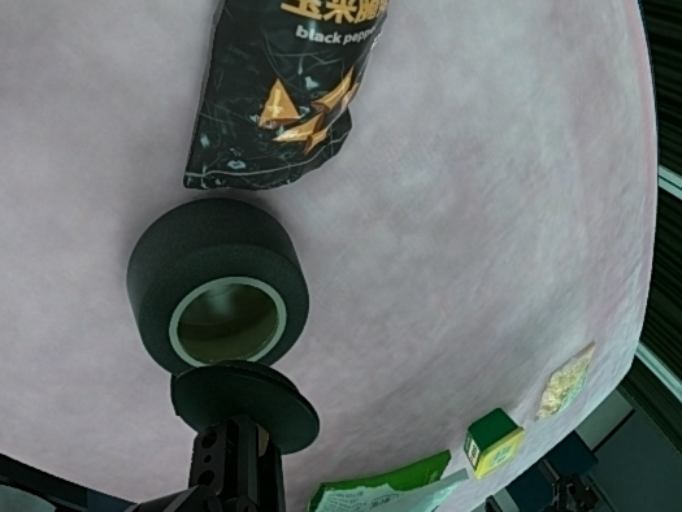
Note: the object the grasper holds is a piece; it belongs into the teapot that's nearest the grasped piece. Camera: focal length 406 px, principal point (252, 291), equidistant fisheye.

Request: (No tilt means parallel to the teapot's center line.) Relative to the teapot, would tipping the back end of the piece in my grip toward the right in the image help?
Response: Yes
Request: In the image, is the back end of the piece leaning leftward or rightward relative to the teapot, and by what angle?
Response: Leftward, 30°
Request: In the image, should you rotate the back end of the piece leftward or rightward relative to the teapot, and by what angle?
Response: Rightward, 30°
